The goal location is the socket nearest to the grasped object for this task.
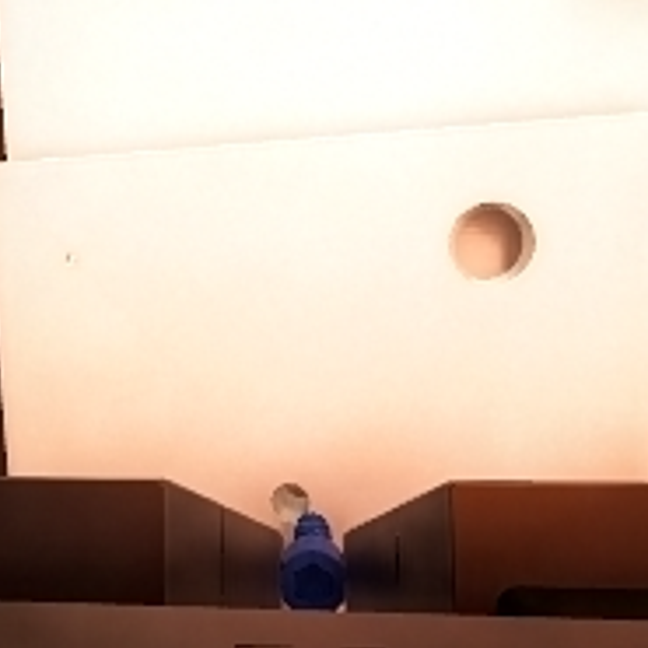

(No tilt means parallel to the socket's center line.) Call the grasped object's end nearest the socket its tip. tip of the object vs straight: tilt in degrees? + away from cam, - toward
+9°

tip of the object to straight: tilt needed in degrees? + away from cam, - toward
-9°

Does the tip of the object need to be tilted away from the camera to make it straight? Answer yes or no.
no

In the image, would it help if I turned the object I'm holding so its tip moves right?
Yes

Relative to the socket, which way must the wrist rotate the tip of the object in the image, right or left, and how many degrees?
Right, 6 degrees

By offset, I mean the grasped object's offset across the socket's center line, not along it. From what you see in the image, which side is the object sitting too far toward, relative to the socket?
The right

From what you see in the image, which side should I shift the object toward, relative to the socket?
The left

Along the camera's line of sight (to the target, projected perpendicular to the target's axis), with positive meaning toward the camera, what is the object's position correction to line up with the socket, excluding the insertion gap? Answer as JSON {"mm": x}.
{"mm": 2}

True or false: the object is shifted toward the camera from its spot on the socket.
False
